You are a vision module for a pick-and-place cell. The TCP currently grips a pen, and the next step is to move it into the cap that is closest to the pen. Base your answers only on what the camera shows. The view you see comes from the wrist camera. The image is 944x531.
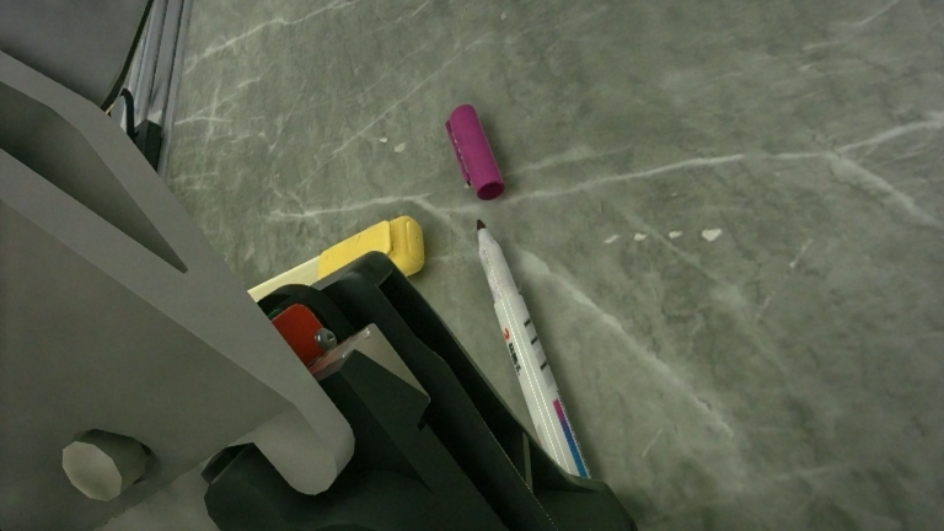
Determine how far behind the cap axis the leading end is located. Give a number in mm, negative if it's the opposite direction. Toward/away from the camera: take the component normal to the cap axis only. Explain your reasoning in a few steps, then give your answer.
Leading end at (478, 219), cap at (491, 191)
Gap along the axis ≈ 8.1 mm
Pushed straight in, it lands at (472, 202)
Its miss has a component of 4.4 px away from the viewer
Scale that way ≈ 1.65 px/mm
Offset = 4.4 / 1.65 = 2.7 mm
Answer: 2.7
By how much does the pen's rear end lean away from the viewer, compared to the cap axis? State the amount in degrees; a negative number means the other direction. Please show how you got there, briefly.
If it were straight, the pen would be seen about 55° from end-on
It's seen about 56° from end-on
Its rear end leans 56 - 55 = 1° away from the viewer, so its leading end points toward the viewer
Answer: 1
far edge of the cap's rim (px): (493, 198)
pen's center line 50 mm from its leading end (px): (522, 341)
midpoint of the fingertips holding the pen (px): (569, 484)
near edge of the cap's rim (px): (488, 183)
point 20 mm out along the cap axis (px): (507, 233)
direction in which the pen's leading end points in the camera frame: [-0.28, -0.82, 0.50]
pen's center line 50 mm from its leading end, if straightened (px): (521, 340)
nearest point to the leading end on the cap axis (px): (497, 207)
